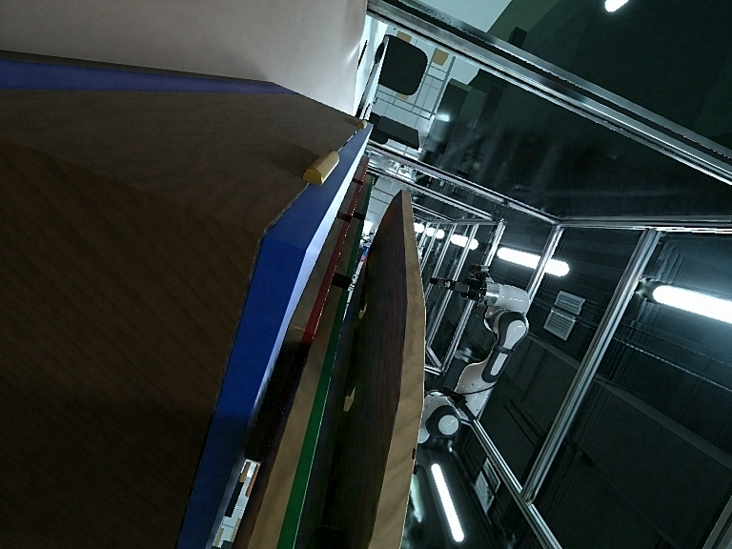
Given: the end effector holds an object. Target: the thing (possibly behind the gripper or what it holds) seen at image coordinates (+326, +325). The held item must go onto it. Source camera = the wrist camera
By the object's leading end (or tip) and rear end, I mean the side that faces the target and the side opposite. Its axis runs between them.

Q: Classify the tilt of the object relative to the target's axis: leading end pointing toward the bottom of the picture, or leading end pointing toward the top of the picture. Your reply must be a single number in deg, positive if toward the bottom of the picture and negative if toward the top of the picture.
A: -0.6
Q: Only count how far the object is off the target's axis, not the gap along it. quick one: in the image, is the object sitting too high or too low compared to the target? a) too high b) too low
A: b
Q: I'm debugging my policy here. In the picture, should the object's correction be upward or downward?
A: Upward
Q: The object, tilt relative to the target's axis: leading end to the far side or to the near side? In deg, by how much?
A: far side, 0.3°
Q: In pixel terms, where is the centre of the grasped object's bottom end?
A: (357, 339)
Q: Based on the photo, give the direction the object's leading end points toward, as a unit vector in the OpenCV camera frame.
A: [-0.93, -0.36, -0.10]
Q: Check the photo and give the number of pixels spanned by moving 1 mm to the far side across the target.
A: 0.1
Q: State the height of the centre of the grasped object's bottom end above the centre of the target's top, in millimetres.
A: 17.6 mm
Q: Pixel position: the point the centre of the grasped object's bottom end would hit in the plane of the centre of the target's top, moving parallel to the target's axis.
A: (326, 328)
